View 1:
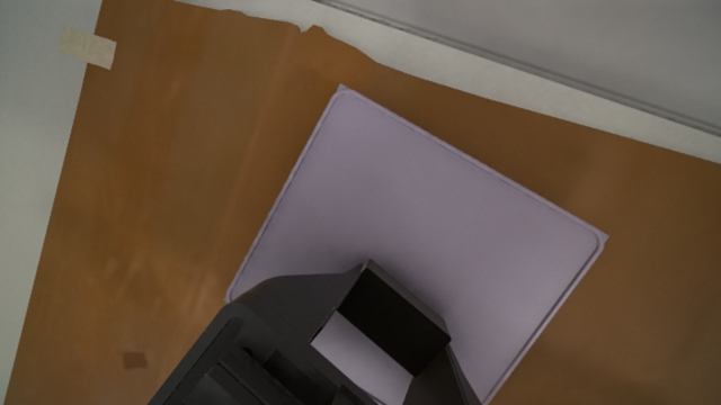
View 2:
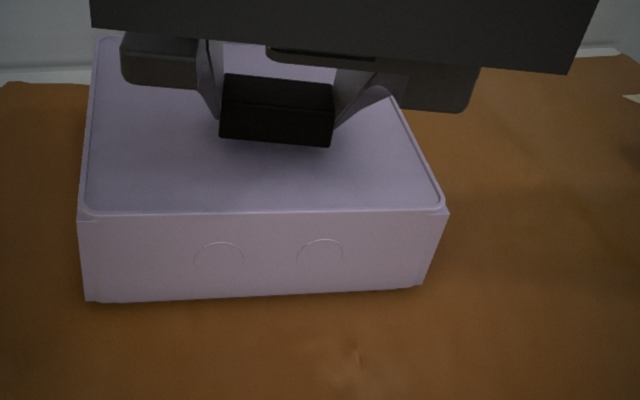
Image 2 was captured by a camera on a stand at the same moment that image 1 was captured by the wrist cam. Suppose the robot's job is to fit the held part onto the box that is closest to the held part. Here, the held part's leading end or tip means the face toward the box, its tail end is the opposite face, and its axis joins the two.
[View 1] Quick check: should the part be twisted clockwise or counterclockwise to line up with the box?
counterclockwise

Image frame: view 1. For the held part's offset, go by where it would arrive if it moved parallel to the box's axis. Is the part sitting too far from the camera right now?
Yes

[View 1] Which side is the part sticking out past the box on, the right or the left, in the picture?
left
